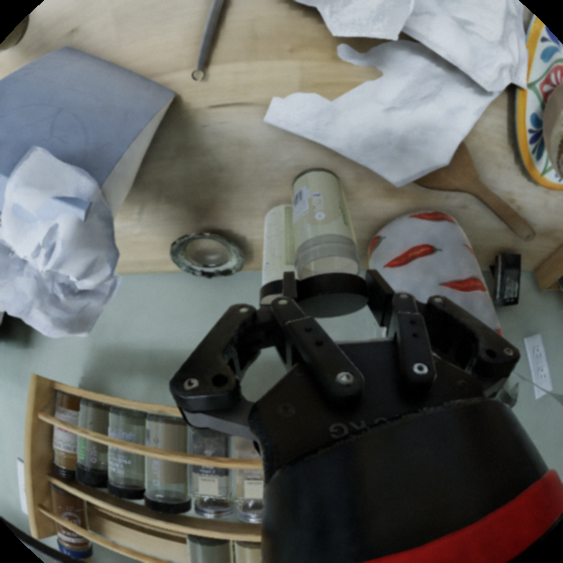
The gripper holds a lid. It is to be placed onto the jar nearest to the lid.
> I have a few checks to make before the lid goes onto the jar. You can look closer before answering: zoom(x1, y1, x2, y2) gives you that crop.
zoom(240, 200, 390, 350)
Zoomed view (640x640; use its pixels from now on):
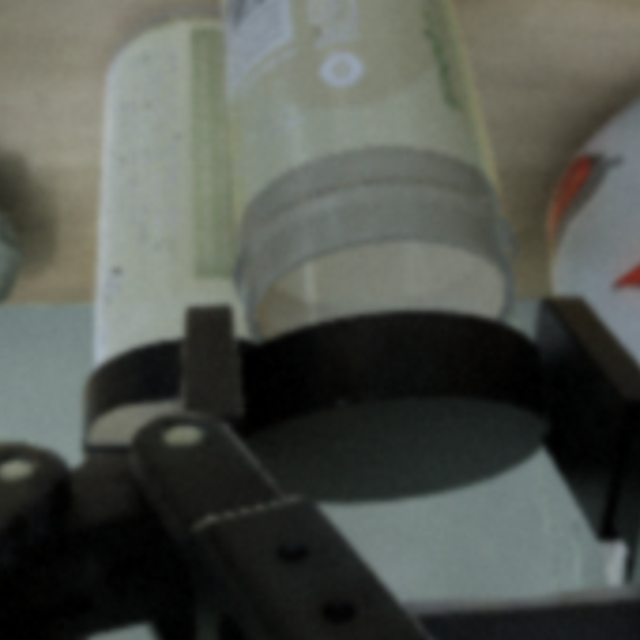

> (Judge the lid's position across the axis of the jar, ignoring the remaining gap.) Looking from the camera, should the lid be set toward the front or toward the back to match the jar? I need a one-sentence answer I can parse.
It should be set toward the back.

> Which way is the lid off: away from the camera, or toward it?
toward

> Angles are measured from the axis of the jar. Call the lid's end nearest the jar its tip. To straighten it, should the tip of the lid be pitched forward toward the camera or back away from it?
The tip should be pitched back away from the camera.

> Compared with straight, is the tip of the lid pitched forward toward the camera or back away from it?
The tip is pitched forward toward the camera.
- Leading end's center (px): (378, 382)
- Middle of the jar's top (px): (382, 315)
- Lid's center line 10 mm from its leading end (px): (385, 441)
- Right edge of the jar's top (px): (520, 298)
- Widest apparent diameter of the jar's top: 278 px
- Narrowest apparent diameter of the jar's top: 143 px
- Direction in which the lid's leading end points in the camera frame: [-0.03, -0.91, 0.42]
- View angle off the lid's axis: 68°
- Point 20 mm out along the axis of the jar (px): (395, 421)
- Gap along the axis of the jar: 14.7 mm
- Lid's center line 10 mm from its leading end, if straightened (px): (385, 438)
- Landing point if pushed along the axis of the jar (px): (369, 304)
